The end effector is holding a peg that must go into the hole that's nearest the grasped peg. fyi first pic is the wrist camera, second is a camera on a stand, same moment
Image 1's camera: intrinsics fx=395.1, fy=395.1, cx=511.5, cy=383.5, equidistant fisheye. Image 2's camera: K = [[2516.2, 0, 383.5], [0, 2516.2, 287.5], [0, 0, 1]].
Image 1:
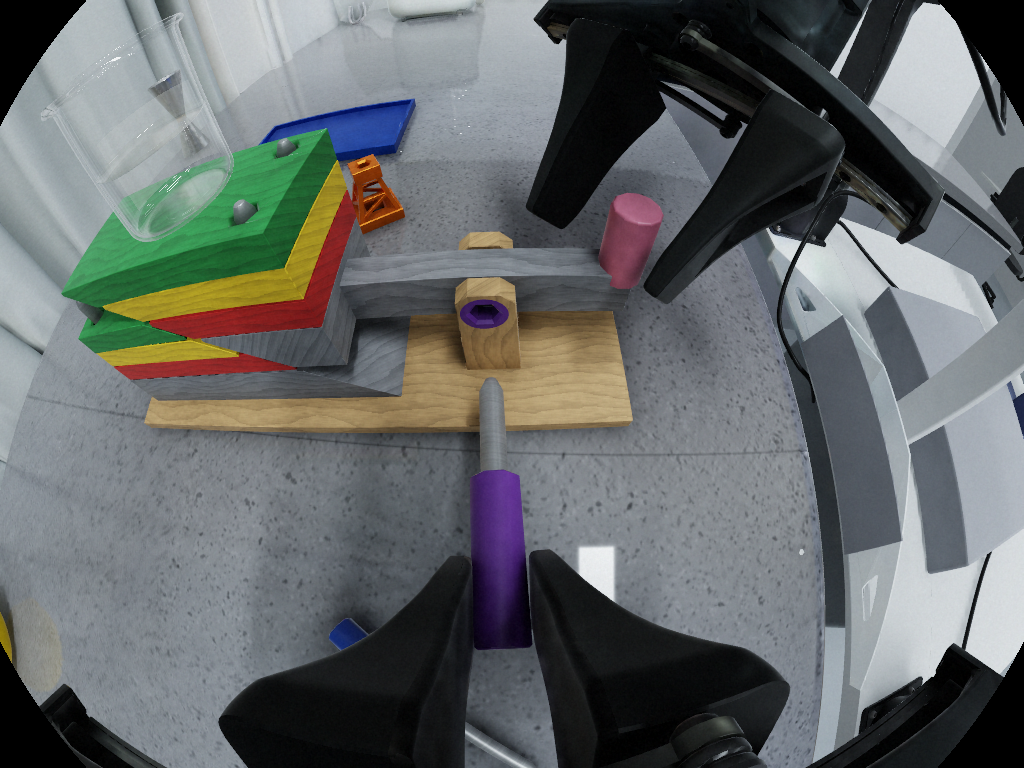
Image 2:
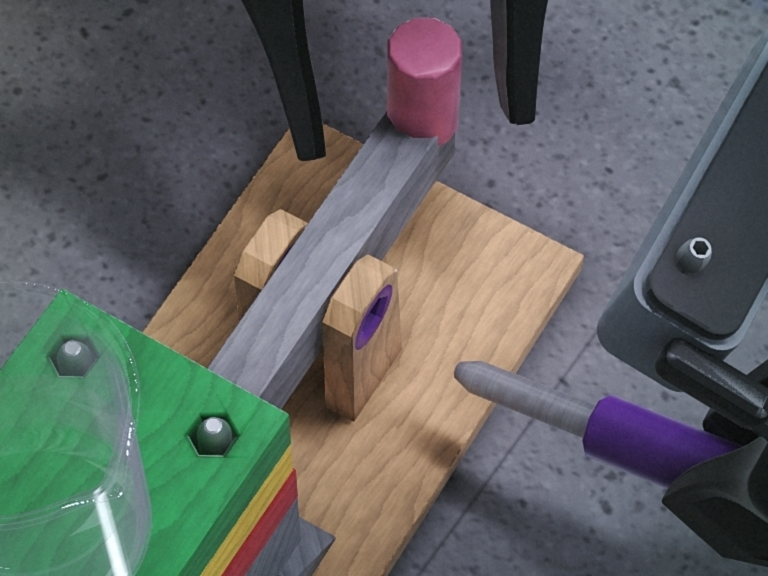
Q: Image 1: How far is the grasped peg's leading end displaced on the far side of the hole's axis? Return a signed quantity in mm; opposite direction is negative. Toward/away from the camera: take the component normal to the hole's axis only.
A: 8.1
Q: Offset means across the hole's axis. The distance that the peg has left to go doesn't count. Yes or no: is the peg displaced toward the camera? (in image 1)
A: No
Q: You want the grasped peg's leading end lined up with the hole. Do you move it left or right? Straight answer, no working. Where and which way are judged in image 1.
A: left
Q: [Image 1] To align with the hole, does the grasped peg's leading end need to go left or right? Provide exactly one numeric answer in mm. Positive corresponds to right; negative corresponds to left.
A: -2.2
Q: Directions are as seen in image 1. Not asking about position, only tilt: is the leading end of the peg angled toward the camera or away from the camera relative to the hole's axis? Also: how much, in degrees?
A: away, 11 degrees
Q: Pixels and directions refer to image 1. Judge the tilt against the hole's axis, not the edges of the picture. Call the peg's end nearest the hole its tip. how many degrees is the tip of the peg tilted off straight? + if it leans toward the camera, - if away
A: -11°
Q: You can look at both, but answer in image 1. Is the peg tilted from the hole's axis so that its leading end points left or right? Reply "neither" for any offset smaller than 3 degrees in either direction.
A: neither
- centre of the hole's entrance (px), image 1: [484, 314]
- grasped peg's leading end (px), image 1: [490, 380]
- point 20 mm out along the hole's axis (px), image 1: [484, 364]
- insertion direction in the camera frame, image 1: [-0.03, -0.89, 0.45]
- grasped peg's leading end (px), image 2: [457, 369]
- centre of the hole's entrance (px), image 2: [372, 316]
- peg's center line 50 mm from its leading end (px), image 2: [651, 446]
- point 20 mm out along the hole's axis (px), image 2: [447, 356]
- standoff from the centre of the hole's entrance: 21.7 mm
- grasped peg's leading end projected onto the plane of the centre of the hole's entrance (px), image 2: [376, 326]
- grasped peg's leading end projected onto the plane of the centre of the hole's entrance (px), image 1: [490, 327]
